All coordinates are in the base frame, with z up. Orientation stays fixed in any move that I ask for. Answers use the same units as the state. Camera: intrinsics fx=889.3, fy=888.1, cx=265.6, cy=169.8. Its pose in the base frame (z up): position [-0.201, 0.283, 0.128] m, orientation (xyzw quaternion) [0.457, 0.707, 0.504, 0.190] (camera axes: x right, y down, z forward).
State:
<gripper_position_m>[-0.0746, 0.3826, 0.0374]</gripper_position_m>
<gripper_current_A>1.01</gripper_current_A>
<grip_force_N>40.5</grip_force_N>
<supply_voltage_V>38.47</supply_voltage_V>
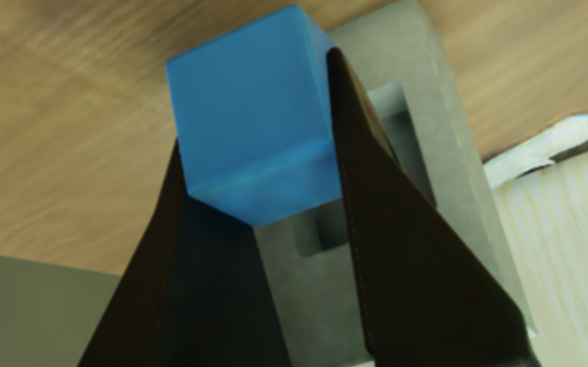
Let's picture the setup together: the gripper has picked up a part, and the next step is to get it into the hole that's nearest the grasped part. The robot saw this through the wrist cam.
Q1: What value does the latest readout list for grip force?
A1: 40.5 N
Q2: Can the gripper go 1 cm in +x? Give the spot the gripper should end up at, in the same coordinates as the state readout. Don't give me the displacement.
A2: [-0.0646, 0.3826, 0.0374]
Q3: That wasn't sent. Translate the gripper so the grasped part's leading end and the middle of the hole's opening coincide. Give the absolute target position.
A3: [-0.0595, 0.4076, 0.0339]
